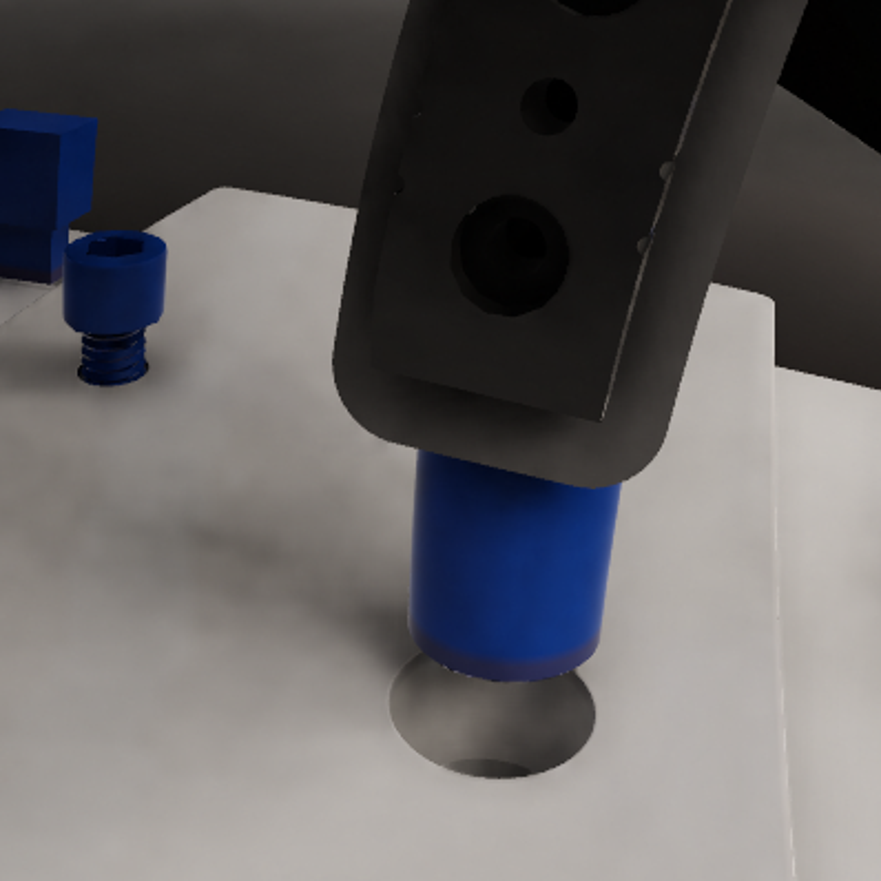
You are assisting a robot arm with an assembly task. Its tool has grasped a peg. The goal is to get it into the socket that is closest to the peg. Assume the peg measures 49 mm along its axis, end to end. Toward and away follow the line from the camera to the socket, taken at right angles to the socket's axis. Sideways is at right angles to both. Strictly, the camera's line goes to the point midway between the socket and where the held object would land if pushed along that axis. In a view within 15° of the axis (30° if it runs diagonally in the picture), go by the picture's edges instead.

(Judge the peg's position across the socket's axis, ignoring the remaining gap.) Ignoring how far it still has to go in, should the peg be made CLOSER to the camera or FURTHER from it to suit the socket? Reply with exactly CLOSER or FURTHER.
CLOSER
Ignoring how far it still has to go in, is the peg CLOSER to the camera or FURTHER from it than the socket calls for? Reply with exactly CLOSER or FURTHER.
FURTHER
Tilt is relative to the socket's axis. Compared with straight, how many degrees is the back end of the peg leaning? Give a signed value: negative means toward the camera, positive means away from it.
+4.6°
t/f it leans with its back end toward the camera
false
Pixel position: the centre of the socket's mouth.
(492, 702)
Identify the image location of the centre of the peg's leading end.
(504, 629)
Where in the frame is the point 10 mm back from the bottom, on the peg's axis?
(514, 518)
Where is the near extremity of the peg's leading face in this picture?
(499, 686)
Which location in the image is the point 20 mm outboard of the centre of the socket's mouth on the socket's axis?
(515, 479)
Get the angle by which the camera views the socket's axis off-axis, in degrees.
50.3 degrees
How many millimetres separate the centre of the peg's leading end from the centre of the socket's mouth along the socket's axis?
3 mm
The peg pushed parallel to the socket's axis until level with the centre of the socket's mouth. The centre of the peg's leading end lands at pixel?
(501, 662)
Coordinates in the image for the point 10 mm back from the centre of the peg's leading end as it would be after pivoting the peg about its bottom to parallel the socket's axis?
(515, 523)
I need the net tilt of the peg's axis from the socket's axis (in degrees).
4.8 degrees
